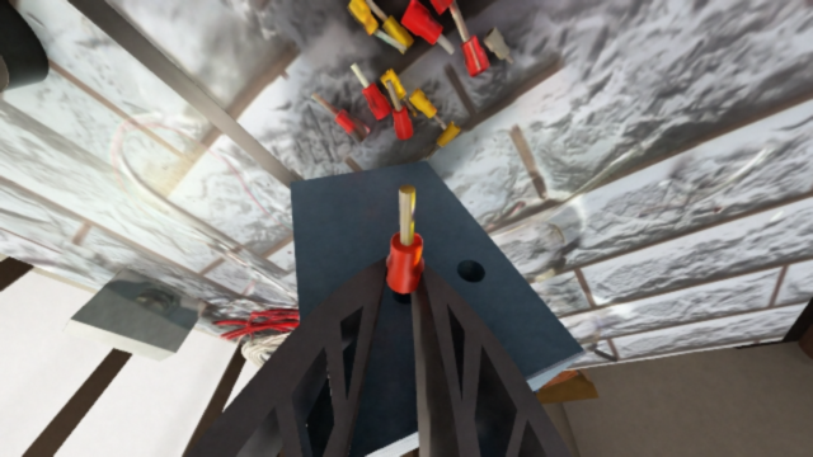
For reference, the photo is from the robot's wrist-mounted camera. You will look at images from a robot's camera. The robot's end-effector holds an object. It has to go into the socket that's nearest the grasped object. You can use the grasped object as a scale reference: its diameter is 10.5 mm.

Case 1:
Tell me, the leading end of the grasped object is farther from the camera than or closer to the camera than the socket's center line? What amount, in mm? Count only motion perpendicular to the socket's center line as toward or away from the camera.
closer, 9.8 mm
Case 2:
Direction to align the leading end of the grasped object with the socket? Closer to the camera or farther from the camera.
farther
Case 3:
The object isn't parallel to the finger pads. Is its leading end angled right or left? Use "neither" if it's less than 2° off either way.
right
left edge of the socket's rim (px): (390, 289)
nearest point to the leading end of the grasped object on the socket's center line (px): (407, 254)
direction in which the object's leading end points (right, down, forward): [-0.05, 0.72, 0.69]
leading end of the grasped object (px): (404, 278)
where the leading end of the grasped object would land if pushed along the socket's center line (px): (402, 314)
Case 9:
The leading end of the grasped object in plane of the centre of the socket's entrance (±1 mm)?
no
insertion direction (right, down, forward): [-0.03, 0.72, 0.69]
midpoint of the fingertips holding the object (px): (405, 255)
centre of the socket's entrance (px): (405, 290)
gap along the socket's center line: 21.5 mm
